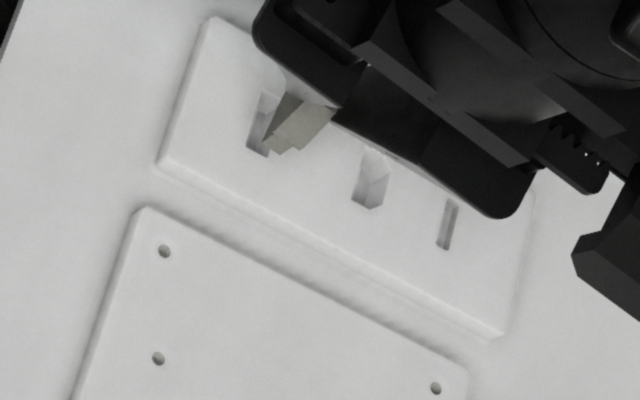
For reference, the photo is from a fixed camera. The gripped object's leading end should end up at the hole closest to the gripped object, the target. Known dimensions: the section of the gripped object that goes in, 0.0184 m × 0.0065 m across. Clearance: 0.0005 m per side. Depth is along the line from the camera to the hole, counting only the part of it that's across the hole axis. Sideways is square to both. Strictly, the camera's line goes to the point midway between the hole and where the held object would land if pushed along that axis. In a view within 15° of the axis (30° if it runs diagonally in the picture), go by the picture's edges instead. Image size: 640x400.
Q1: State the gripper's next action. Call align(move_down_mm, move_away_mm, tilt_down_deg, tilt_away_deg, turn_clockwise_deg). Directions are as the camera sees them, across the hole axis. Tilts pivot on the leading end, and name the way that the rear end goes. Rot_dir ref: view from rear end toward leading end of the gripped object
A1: align(-2.8, 2.1, 0, 1, -7)
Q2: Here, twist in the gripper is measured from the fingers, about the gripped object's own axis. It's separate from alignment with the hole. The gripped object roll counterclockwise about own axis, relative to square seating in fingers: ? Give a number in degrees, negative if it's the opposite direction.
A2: 1
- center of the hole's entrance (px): (265, 123)
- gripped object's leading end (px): (282, 123)
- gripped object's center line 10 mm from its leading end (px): (300, 111)
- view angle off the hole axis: 37°
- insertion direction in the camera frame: [-0.51, 0.32, 0.80]
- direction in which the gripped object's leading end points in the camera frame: [-0.51, 0.31, 0.81]
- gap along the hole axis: 0.0092 m
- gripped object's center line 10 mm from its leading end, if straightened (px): (300, 111)
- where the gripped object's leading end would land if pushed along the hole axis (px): (266, 134)
